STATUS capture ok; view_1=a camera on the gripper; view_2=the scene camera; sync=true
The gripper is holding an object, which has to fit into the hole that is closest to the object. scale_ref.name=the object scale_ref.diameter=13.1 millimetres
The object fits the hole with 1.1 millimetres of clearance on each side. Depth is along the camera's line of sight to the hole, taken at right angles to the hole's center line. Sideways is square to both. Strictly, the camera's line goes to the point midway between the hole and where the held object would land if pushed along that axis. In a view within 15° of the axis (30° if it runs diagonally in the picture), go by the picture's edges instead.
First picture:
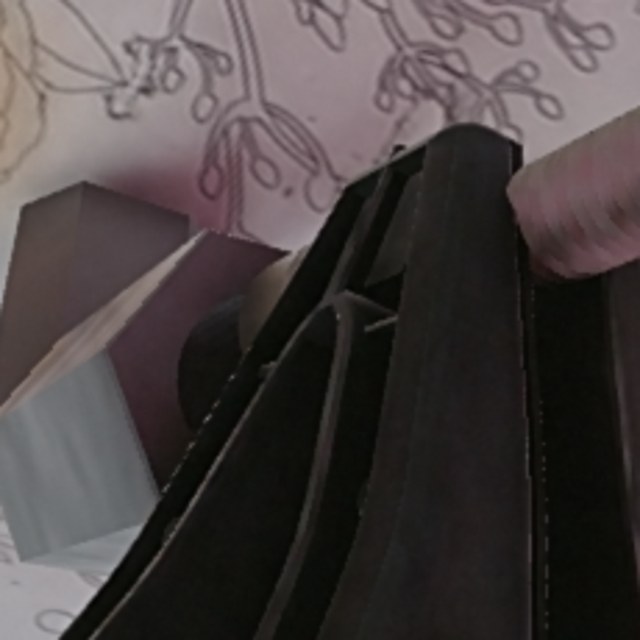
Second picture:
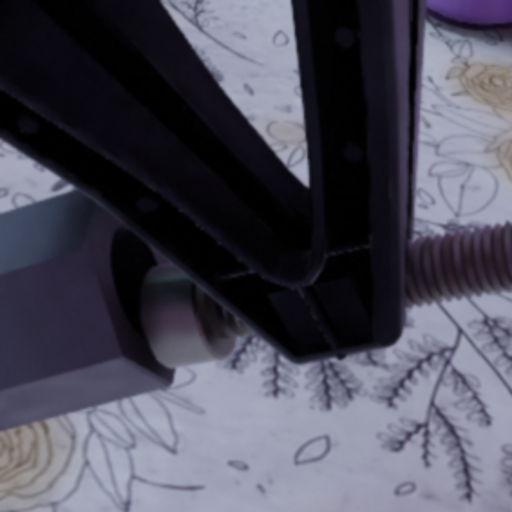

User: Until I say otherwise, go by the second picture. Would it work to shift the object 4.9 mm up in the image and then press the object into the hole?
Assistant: Not yet. Tilt the object's rear end 5.1 degrees up in the image and 2.5 degrees farther from the camera, pivoting on its leading end. Then make that move, and guide it straight in.
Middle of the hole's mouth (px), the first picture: (267, 385)
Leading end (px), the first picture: (306, 337)
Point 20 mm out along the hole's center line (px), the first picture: (378, 334)
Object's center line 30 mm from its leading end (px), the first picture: (529, 233)
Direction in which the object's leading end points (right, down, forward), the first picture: [-0.54, 0.24, 0.81]
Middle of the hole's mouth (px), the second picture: (139, 283)
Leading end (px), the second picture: (160, 317)
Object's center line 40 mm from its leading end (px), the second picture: (463, 264)
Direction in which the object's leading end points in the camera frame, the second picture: [-0.92, 0.18, 0.34]
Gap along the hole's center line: 1.1 mm
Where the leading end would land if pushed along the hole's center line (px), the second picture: (152, 320)
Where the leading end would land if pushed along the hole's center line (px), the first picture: (300, 340)
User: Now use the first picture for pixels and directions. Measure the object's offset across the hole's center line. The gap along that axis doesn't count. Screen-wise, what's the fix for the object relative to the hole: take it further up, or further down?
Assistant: Take it further down on the screen.
